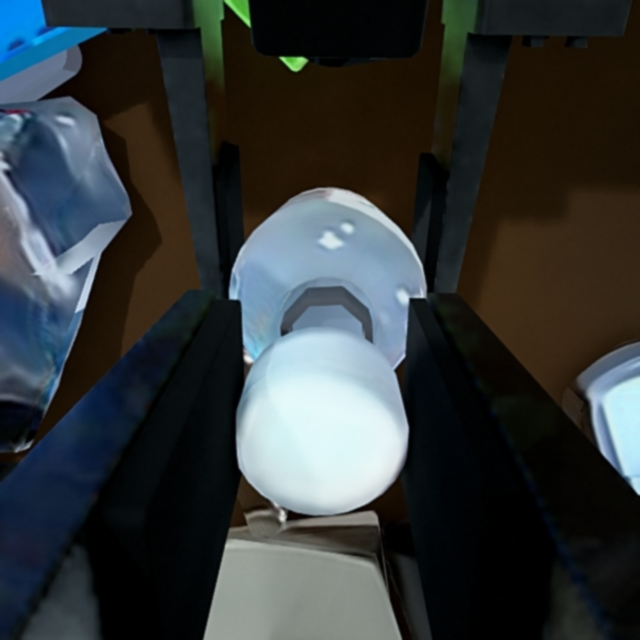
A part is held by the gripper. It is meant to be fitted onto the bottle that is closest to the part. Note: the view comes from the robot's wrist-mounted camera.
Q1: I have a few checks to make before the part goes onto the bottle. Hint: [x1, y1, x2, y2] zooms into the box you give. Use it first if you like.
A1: [150, 200, 470, 520]
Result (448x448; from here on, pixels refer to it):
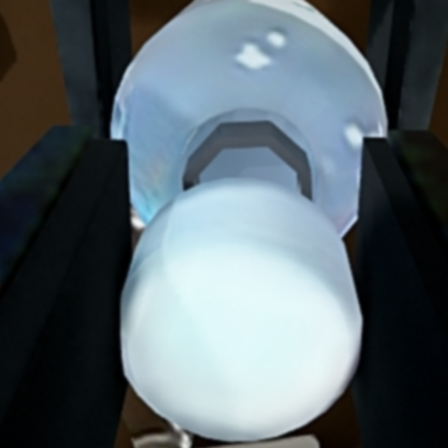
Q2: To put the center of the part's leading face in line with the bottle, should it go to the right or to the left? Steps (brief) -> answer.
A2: Leading end at [240, 279], bottle at [248, 200]
Gap along the axis ≈ 20.5 mm
Pushed straight on, it lands at [241, 214]
Its miss has a component of 6.0 px to the left
Scale that way ≈ 7.99 px/mm
Offset = 6.0 / 7.99 = 0.8 mm
=> right
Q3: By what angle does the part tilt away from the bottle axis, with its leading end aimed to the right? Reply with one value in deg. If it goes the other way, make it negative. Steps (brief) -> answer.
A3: Leading end at [240, 279]
10 mm back along its center line: [238, 331]
If it were straight, that would be at [239, 323]
The difference has a component of 1.0 px to the left
At about 11.24 px/mm, that's 1.0 / 11.24 = 0.1 mm
Its rear end leans asin(0.1 / 10) = 1° that way, so its leading end points to the right
=> 1
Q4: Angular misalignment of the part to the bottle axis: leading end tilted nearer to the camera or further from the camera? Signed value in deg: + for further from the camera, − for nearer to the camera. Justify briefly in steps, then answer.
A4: If it were straight, the part would be seen about 23° from end-on
It's seen about 28° from end-on
Its rear end leans 28 - 23 = 5° further from the camera, so its leading end points nearer to the camera
=> -5
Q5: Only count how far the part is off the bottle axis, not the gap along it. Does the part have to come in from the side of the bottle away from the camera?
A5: Yes
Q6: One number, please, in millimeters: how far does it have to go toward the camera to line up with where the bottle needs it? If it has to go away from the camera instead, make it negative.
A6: +1.8 mm
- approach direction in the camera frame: [0.01, -0.26, 0.96]
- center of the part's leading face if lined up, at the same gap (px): [248, 262]
